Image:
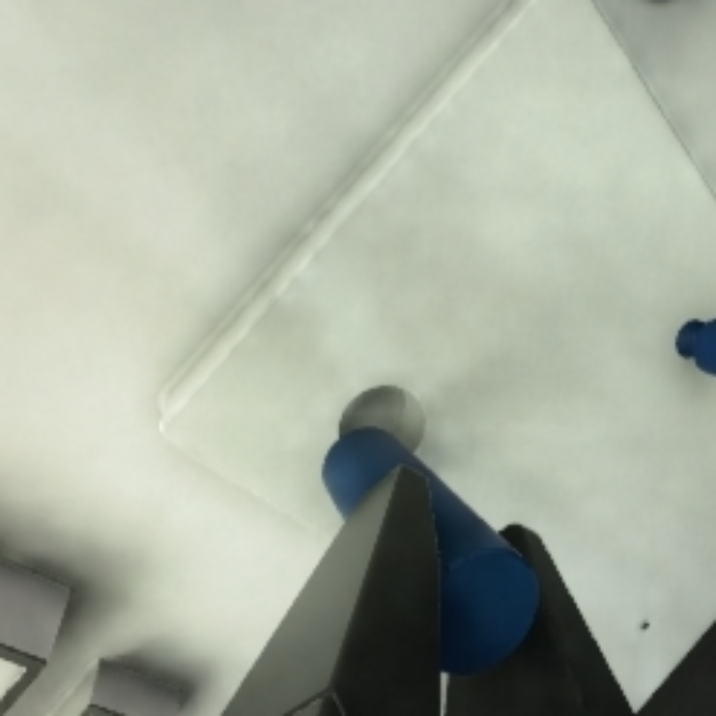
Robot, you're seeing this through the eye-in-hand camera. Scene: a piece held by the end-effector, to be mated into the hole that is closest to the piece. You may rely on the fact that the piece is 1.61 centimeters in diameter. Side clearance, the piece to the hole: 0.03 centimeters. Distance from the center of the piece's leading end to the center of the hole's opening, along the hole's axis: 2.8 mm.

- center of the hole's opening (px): x=383, y=428
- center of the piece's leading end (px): x=364, y=467
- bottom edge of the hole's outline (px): x=385, y=468
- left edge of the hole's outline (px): x=339, y=435
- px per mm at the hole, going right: 5.2
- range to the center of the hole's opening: 11.5 cm
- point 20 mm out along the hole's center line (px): x=415, y=473
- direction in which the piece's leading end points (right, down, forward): [-0.41, -0.23, 0.88]
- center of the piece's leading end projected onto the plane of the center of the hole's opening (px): x=361, y=461

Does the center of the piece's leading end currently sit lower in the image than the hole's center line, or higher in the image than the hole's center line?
lower

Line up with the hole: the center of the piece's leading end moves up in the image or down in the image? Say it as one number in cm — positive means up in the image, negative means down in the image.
0.6

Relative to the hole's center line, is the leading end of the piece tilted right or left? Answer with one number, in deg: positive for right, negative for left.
-3

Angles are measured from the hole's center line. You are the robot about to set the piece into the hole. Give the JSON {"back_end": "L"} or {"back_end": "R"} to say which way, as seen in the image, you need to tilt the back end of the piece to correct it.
{"back_end": "L"}

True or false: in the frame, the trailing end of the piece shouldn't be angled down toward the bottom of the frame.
False

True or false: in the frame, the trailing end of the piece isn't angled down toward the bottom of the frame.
True
